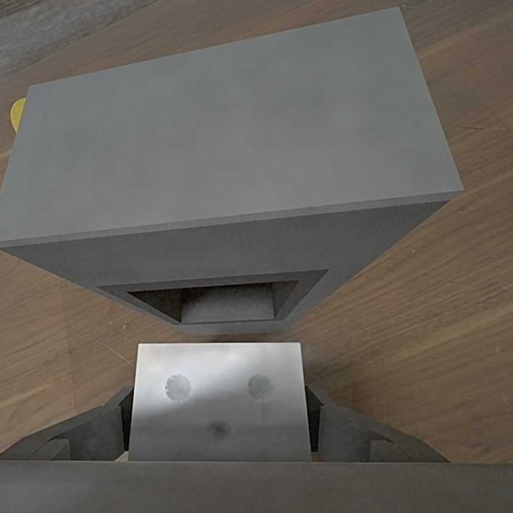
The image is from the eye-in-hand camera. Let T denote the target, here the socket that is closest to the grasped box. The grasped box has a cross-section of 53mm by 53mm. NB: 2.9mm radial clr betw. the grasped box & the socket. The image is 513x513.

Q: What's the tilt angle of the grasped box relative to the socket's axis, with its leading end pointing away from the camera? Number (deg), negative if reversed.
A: 0

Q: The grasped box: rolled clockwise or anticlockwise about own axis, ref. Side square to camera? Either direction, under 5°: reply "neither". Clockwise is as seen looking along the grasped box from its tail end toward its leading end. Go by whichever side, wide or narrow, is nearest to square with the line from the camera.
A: neither

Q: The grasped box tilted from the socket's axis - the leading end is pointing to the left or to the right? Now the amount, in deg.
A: right, 1°

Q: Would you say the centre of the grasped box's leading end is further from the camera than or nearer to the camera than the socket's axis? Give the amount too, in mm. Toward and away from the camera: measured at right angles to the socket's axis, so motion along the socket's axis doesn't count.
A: further, 0.1 mm

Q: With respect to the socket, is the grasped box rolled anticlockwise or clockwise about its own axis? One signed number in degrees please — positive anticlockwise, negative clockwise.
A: -6

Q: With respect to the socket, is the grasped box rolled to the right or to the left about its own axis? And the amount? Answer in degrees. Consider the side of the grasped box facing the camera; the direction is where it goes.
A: right, 6°

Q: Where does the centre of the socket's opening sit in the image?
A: (220, 308)

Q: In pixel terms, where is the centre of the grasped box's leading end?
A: (220, 348)

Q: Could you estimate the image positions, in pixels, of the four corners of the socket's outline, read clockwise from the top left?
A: (125, 291), (299, 279), (274, 318), (180, 323)

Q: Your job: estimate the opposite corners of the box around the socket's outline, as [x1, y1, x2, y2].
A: [125, 279, 299, 323]

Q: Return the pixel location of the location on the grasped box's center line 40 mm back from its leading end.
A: (220, 446)

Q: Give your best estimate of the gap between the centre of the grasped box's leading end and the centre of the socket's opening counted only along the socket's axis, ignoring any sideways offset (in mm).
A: 18.7 mm

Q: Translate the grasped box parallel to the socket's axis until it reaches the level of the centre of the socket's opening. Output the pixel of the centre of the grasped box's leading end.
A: (219, 308)
